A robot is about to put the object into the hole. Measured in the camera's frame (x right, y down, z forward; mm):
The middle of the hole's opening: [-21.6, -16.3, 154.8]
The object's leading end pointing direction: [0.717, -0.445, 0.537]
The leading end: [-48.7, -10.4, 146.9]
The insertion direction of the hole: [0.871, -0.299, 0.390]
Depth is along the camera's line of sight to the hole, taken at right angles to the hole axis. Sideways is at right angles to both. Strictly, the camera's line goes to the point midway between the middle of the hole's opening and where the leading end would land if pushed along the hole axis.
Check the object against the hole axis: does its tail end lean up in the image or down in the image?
down
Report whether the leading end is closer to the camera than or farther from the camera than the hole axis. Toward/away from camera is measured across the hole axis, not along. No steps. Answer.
farther
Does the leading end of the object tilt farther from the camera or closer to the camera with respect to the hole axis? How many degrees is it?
farther, 12°
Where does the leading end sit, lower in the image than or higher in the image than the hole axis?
higher
